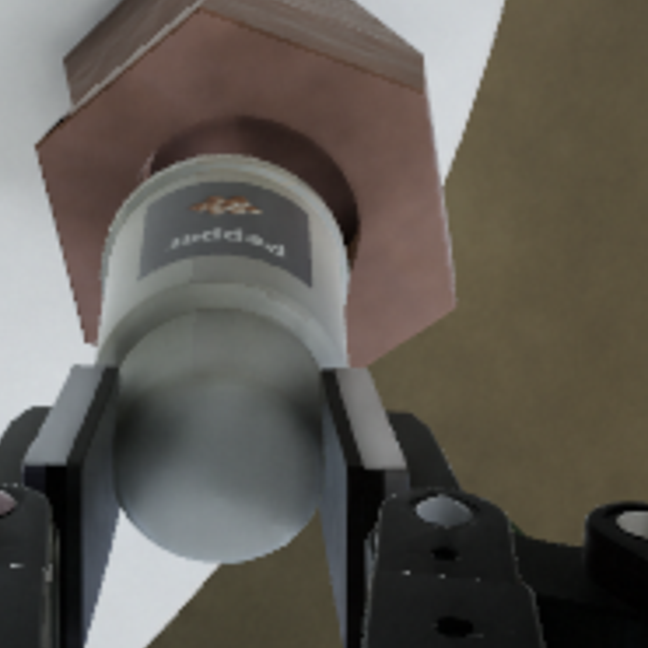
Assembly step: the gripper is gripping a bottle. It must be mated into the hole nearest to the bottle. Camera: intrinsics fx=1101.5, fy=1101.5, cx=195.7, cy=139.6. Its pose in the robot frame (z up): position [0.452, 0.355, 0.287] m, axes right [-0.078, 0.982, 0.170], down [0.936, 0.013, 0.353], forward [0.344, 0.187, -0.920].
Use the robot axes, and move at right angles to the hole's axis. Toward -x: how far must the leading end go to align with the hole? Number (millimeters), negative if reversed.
-0.4
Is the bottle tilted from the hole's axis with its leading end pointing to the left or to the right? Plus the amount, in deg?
Left, 6.6°
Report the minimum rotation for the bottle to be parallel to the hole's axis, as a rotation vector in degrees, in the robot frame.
[8, 4, 2]
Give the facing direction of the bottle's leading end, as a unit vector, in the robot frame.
[0.08, 0.21, -0.97]
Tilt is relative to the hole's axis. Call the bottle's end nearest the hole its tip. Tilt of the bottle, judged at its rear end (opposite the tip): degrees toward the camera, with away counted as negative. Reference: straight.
6.1°
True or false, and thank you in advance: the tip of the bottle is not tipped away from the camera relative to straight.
False
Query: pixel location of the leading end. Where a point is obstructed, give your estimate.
(224, 269)
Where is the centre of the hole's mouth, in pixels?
(242, 226)
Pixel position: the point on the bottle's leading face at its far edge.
(188, 374)
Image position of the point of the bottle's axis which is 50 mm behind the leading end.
(220, 397)
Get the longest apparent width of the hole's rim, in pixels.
233 px
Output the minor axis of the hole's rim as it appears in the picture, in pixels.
210 px
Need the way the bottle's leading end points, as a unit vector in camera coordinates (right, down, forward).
[0.04, -0.26, 0.96]
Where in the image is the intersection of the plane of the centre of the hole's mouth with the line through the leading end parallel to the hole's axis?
(240, 224)
